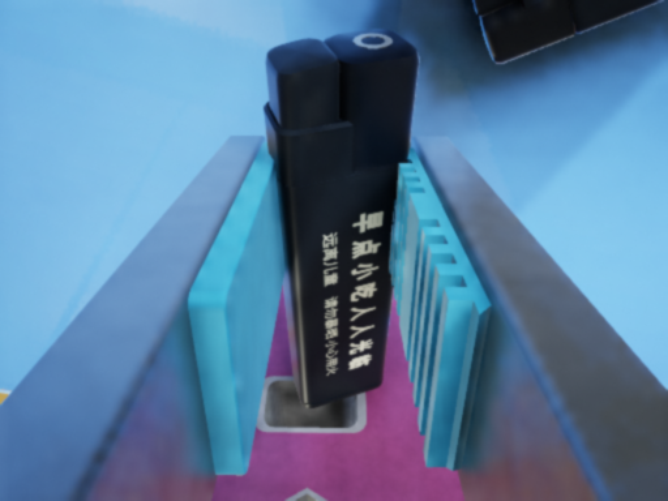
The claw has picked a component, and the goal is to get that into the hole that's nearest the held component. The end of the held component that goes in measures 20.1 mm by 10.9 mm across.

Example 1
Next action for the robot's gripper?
Turn the component 20 deg clockwise, as seen from its back end. Move the component 6 mm to the left and 5 mm toward the viewer. Then push it straight in.

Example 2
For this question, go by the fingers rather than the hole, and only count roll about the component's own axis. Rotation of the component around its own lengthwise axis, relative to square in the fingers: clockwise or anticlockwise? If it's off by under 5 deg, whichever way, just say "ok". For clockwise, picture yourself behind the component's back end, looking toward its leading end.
Anticlockwise
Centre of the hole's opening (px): (311, 403)
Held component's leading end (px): (337, 380)
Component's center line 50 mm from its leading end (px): (338, 217)
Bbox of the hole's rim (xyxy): [262, 380, 357, 428]
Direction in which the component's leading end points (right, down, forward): [0.01, 0.73, 0.68]
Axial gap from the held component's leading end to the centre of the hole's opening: 1 mm
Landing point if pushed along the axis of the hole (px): (337, 383)
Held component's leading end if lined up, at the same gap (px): (311, 400)
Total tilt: 1 deg
